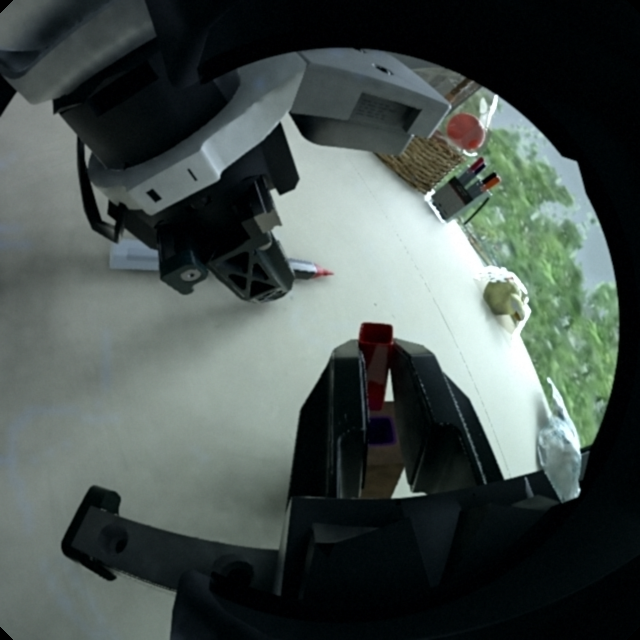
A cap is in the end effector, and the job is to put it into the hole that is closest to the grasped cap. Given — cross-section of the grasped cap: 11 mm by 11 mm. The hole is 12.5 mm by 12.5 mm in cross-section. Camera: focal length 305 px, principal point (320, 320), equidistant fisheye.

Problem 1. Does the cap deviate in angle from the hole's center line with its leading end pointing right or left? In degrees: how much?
Right, 2°

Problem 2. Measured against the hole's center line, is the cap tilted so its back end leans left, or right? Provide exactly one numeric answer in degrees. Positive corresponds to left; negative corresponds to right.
2

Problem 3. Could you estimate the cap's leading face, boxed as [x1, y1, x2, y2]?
[356, 390, 384, 412]

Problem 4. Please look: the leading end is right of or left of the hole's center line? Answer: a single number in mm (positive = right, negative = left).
-4.4

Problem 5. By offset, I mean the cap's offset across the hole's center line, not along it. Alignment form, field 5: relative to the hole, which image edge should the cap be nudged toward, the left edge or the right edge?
Right edge

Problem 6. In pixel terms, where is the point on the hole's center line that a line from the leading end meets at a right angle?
(378, 420)

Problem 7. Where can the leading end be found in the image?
(370, 401)

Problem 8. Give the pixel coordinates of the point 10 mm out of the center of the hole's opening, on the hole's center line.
(380, 414)

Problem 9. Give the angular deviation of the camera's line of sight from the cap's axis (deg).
38°

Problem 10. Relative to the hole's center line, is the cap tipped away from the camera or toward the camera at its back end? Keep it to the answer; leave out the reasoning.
Toward

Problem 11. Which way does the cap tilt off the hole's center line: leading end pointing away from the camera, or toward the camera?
Away

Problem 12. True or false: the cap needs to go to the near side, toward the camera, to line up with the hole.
True

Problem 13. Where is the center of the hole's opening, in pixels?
(376, 430)

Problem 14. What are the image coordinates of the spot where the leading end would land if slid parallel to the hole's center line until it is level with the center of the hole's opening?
(369, 411)

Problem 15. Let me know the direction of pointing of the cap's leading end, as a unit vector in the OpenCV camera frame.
[0.06, 0.80, 0.60]

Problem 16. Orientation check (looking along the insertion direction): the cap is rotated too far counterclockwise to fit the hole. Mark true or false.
False

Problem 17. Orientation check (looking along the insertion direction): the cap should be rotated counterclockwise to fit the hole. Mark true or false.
True

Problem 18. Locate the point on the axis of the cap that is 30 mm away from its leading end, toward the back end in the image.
(375, 344)

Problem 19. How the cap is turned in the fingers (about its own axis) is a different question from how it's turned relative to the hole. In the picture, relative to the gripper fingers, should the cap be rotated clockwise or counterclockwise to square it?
It should be rotated counterclockwise.

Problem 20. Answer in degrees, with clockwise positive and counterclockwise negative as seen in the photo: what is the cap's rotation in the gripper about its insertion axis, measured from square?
+10°
